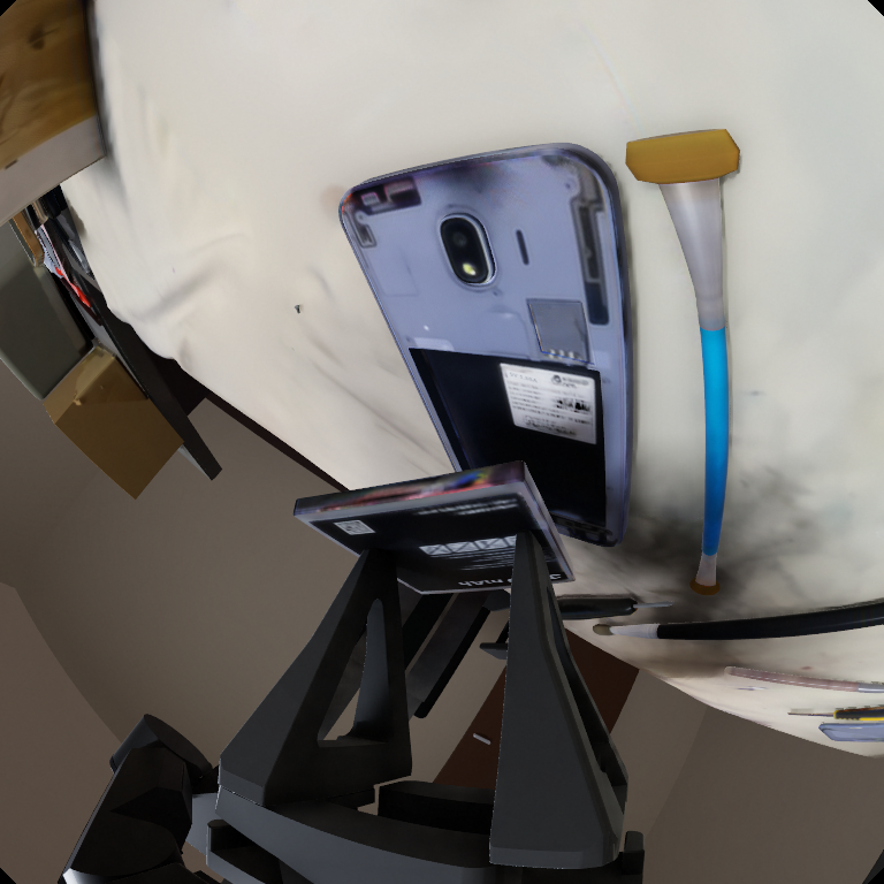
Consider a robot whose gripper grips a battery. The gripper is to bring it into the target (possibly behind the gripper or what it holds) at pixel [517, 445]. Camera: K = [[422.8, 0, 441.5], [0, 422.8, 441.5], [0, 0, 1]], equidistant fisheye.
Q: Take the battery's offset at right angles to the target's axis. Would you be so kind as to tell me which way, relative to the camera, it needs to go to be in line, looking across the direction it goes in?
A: Away from the camera
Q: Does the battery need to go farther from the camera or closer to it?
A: Farther from the camera, by 1.8 mm.
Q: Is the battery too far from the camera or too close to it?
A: Too close to the camera, by 1.8 mm.
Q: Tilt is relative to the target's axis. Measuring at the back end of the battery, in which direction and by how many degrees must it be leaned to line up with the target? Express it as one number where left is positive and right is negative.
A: +27°
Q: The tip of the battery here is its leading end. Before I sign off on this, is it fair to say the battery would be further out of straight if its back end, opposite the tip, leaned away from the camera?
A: No
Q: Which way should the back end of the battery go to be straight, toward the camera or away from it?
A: Away from the camera, by 6°.
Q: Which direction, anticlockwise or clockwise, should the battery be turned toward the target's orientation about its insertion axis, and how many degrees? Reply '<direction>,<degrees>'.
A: clockwise,4
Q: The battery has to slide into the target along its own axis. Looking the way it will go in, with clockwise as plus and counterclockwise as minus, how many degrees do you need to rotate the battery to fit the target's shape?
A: +4°
